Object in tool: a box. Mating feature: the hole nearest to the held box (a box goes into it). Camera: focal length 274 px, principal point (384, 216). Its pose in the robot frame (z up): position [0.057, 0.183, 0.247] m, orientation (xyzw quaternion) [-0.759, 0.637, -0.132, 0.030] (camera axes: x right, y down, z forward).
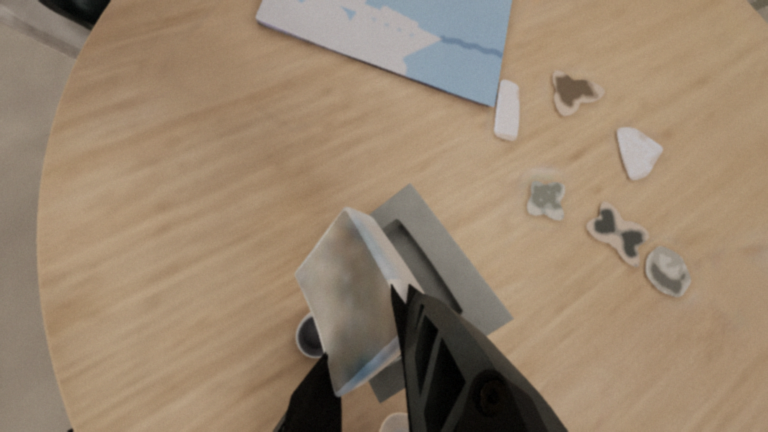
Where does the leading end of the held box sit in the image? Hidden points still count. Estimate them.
(369, 293)

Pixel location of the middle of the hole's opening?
(392, 288)

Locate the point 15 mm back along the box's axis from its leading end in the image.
(349, 294)

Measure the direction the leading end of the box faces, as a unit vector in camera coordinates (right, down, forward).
[0.57, 0.21, 0.80]

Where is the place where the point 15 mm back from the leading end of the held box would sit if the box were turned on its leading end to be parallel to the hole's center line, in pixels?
(356, 295)

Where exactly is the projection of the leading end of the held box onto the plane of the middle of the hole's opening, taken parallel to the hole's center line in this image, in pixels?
(384, 290)

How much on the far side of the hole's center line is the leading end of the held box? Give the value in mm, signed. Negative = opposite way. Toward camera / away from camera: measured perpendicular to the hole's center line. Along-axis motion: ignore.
5.0

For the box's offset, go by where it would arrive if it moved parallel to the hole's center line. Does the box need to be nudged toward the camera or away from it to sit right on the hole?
Toward it

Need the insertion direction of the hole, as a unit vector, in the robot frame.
[0.09, -0.47, -0.88]

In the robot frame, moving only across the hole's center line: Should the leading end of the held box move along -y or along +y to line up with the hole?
-y

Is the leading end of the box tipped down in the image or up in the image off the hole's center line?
down

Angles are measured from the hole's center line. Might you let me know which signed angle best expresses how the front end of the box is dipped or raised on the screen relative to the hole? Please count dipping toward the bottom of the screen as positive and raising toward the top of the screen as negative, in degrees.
+5°

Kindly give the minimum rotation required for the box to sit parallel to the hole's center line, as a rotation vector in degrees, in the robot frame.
[16, 0, 1]

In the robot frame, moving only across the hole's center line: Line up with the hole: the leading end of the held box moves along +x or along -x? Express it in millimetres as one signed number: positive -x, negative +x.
-1.8

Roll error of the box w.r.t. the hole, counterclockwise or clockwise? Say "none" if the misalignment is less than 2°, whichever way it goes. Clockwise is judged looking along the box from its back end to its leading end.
counterclockwise

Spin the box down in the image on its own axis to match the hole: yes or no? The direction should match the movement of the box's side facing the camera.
yes

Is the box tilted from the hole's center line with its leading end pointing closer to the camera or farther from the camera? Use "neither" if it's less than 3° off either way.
closer

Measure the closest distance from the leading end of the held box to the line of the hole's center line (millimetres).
5.0
